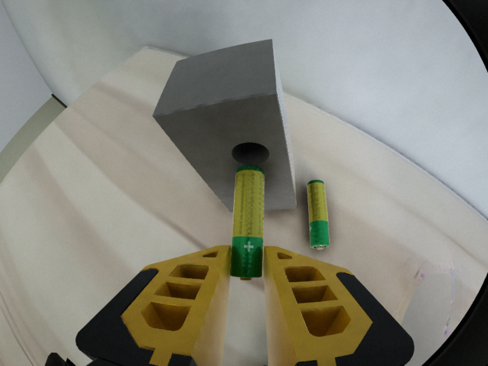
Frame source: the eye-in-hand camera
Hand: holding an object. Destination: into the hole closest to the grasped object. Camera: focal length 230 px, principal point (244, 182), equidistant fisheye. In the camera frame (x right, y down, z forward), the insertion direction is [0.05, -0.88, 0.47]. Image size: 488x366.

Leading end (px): (250, 169)
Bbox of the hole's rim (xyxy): [231, 142, 269, 164]
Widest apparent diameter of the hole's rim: 38 px
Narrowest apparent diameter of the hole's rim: 22 px
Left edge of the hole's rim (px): (231, 153)
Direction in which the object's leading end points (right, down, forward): [0.04, -0.93, 0.36]
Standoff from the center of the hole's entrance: 2.3 mm
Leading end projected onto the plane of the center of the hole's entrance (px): (250, 165)
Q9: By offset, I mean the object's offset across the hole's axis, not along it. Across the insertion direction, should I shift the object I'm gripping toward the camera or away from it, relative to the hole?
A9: I should shift it toward the camera.
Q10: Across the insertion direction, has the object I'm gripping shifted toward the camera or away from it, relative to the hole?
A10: It has shifted away from the camera.
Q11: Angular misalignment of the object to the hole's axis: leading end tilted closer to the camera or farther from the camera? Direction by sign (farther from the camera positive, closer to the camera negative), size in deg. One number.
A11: -7
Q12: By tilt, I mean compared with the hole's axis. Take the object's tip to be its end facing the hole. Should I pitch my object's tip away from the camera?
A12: Yes.
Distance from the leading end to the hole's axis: 9.4 mm
